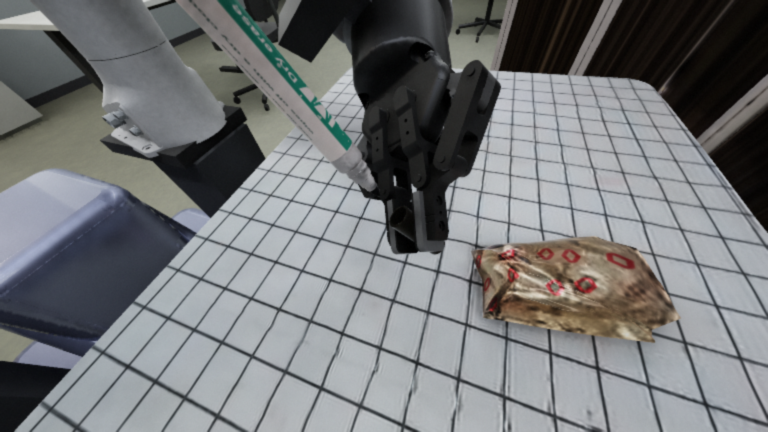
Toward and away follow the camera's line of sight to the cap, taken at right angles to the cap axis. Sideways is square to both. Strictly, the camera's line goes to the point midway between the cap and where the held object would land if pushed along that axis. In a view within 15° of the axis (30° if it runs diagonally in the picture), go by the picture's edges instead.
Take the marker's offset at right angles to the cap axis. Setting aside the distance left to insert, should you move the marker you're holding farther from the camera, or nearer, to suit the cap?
Nearer
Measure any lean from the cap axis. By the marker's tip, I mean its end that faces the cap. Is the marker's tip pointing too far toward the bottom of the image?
Yes
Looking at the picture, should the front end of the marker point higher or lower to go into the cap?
higher
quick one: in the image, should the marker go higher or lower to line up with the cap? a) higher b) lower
b
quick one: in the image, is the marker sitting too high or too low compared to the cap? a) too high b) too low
a
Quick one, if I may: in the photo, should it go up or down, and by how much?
Down, 3 mm
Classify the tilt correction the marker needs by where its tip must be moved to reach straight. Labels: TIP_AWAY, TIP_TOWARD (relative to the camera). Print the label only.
TIP_TOWARD
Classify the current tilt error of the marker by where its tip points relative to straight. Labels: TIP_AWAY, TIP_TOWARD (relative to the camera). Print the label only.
TIP_AWAY
